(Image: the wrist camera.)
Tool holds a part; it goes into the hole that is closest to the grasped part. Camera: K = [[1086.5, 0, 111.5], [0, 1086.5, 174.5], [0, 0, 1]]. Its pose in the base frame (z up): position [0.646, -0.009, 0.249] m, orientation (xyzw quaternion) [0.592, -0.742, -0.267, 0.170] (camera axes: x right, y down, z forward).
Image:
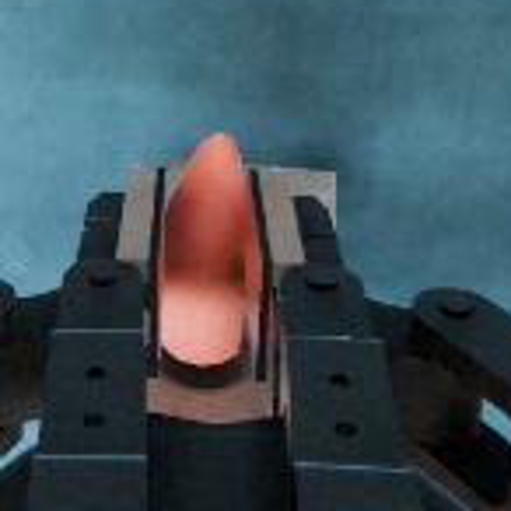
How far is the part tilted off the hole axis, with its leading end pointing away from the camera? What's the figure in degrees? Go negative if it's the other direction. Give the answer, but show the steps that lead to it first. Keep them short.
If it were straight, the part would be seen about 45° from end-on
It's seen about 48° from end-on
Its tail end leans 48 - 45 = 3° further from the camera, so its leading end points nearer to the camera
So: -3
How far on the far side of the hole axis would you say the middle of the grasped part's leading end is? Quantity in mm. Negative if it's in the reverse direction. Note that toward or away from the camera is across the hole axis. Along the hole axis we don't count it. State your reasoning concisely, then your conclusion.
Leading end at [201, 337], hole at [201, 354]
Gap along the axis ≈ 2.6 mm
Pushed straight in, it lands at [201, 346]
Its miss has a component of 7.7 px further from the camera
Scale that way ≈ 3.72 px/mm
Offset = 7.7 / 3.72 = 2.1 mm
So: 2.1
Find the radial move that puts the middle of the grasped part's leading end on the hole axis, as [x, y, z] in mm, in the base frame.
[0.0, 0.0, 2.1]
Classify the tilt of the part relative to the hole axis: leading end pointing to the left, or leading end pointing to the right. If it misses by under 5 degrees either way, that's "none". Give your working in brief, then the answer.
Leading end at [201, 337]
30 mm back along its center line: [209, 211]
If it were straight, that would be at [205, 216]
The difference has a component of 3.7 px to the right
At about 5.63 px/mm, that's 3.7 / 5.63 = 0.7 mm
Its tail end leans asin(0.7 / 30) = 1° that way, so its leading end points to the left
So: none
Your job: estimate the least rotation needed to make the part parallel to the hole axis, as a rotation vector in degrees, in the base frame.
[-1, -3, 1]
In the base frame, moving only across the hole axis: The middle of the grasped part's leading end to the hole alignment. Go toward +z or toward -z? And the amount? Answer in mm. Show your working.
Move to the right ≈ 0.0 mm, along [-0.22, -0.98, 0.02]
Move further from the camera ≈ -2.1 mm, along [-0.01, -0.02, -1.00]
z: 0.0 × 0.02 + -2.1 × -1.0 = 2.1 mm
So: 2.1 mm +z
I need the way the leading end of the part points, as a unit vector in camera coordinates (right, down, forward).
[0.00, 0.83, 0.55]
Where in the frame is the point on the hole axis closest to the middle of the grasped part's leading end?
[201, 344]
